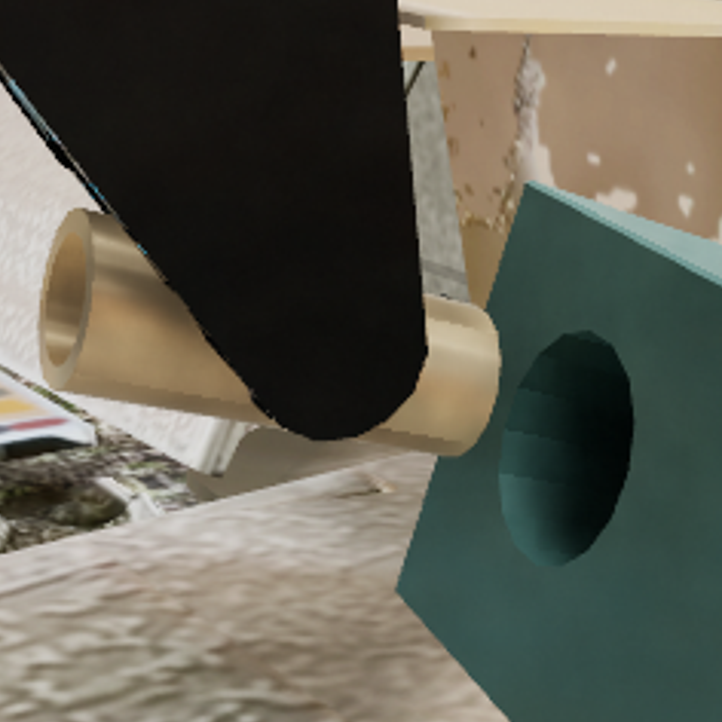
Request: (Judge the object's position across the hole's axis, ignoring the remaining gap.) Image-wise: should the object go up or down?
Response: Down
